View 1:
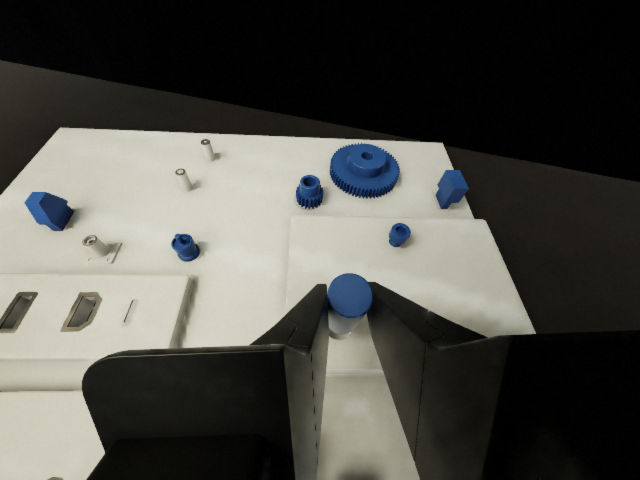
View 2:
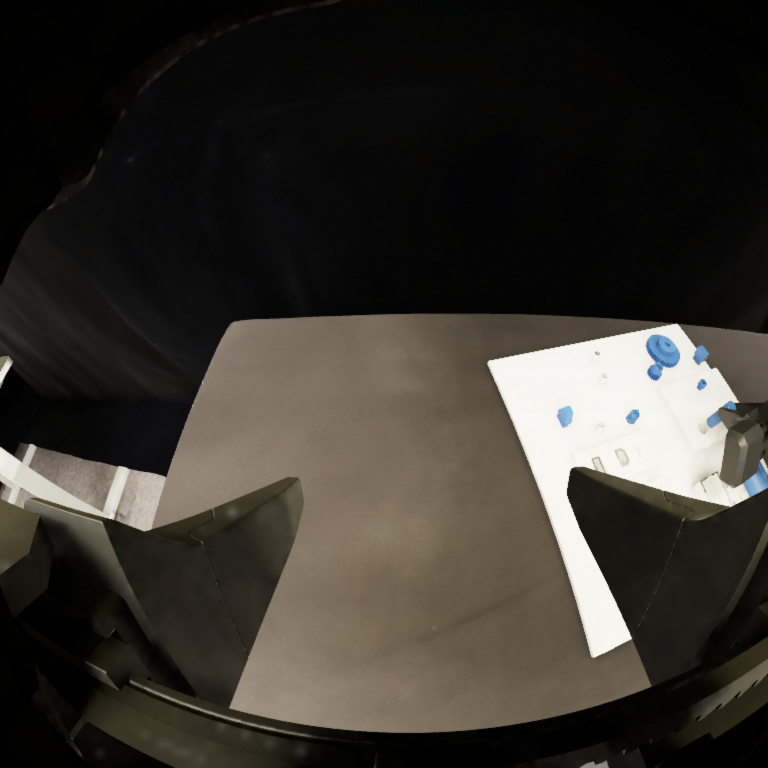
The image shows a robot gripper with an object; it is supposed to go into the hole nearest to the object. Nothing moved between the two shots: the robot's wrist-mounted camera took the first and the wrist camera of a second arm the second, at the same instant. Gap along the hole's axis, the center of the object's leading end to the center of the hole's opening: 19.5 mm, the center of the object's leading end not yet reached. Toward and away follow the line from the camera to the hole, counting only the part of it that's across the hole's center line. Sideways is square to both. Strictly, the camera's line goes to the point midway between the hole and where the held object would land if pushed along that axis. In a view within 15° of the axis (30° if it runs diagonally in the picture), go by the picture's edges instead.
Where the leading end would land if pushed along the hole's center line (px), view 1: (337, 328)
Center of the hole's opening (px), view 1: (338, 324)

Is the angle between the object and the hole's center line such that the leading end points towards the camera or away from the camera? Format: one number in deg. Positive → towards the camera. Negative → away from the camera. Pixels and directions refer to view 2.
-5.1
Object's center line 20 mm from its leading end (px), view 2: (719, 416)
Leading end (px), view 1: (341, 318)
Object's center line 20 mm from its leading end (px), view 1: (344, 310)

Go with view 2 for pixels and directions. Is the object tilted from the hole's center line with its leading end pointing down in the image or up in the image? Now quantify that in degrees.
6.5° up

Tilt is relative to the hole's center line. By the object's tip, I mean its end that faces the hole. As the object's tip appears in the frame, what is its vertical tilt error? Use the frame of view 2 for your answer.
Tip tilted up
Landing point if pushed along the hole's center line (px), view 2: (702, 430)
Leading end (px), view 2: (710, 422)

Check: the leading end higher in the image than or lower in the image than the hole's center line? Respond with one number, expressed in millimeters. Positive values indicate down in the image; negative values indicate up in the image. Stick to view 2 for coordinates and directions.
2.3

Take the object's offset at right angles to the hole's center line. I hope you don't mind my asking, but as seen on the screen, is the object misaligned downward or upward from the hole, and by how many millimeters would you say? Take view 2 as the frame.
Downward, 2.3 mm
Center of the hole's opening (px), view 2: (702, 428)
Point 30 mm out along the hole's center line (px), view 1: (344, 306)
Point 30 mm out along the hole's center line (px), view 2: (714, 416)

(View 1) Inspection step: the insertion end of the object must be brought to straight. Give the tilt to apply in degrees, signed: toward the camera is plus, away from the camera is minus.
8.3°
